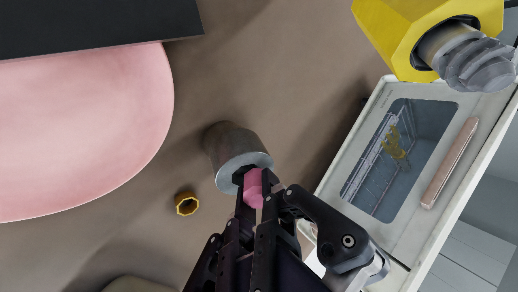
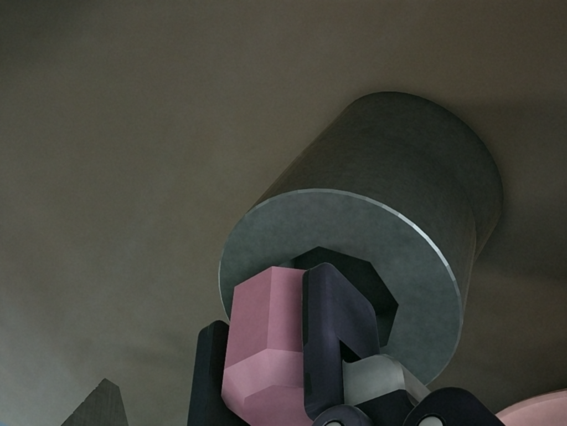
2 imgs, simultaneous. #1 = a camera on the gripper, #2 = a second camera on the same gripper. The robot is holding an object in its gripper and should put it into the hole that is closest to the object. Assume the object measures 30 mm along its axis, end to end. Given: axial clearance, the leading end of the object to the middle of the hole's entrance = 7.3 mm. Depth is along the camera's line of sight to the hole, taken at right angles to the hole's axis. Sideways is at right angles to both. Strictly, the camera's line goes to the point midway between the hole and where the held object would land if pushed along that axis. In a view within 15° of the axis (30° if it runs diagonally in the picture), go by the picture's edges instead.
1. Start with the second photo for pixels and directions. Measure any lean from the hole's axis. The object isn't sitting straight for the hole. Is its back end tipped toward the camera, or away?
Away
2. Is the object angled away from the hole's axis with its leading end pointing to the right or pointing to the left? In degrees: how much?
left, 20 degrees
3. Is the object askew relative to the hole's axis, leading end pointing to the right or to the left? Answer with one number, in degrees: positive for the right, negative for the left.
-20
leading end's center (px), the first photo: [257, 178]
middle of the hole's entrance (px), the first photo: [246, 175]
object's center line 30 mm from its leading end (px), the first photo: [258, 201]
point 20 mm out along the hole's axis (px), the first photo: [252, 190]
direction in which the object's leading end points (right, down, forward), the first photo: [-0.05, -0.51, 0.86]
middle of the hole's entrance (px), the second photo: [332, 305]
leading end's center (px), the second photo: [288, 308]
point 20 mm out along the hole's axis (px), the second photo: [309, 353]
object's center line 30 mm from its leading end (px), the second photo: [285, 412]
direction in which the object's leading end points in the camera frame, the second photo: [0.03, -0.62, 0.79]
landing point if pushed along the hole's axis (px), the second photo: [297, 293]
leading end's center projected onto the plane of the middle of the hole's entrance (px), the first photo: [255, 173]
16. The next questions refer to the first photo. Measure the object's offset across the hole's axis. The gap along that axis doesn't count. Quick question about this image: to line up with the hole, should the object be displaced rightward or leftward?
It should be displaced leftward.
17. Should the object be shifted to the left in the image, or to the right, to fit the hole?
It should be shifted to the left.
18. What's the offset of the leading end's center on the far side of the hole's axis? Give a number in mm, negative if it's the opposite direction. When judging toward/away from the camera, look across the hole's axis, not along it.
3.3
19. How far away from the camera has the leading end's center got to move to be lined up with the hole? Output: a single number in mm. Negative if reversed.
-3.3
